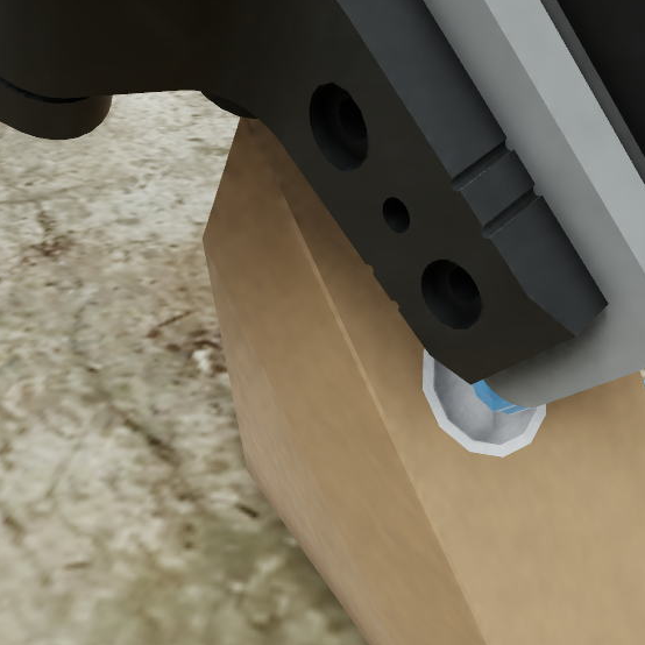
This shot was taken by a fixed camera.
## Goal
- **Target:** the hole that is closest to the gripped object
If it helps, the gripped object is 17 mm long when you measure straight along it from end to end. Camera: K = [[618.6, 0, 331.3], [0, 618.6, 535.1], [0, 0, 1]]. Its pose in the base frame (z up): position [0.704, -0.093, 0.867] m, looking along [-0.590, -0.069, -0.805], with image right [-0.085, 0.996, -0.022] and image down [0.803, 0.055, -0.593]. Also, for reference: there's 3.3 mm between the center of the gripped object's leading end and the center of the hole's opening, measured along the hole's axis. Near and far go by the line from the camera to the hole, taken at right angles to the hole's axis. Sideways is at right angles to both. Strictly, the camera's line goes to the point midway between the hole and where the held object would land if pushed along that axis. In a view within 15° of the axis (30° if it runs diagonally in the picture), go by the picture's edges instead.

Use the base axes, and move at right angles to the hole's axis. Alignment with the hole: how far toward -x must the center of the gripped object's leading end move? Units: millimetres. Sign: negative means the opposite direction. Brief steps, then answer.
Move toward the bottom of the picture ≈ 0.3 mm, along [0.60, 0.54, -0.60]
Move further from the camera ≈ 0.0 mm, along [-0.68, 0.73, -0.03]
x: 0.3 × 0.6 + 0.0 × -0.68 = 0.2 mm
=> -0.2
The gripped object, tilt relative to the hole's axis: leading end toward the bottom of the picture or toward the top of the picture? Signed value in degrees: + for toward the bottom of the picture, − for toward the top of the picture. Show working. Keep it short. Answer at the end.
Leading end at (501, 373)
10 mm back along its center line: (556, 348)
If it were straight, that would be at (553, 342)
The difference has a component of 6.7 px toward the bottom of the picture
At about 8.52 px/mm, that's 6.7 / 8.52 = 0.8 mm
Its back end leans asin(0.8 / 10) = 5° that way, so its leading end points toward the top of the picture
=> -5
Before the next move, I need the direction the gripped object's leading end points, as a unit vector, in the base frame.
[-0.47, -0.46, -0.75]
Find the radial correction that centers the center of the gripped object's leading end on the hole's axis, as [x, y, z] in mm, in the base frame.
[0.2, 0.1, -0.2]
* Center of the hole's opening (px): (487, 383)
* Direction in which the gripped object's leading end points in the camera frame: [-0.40, 0.05, 0.91]
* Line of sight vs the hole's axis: 41 deg
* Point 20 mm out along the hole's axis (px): (598, 320)
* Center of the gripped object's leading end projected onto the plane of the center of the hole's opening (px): (486, 381)
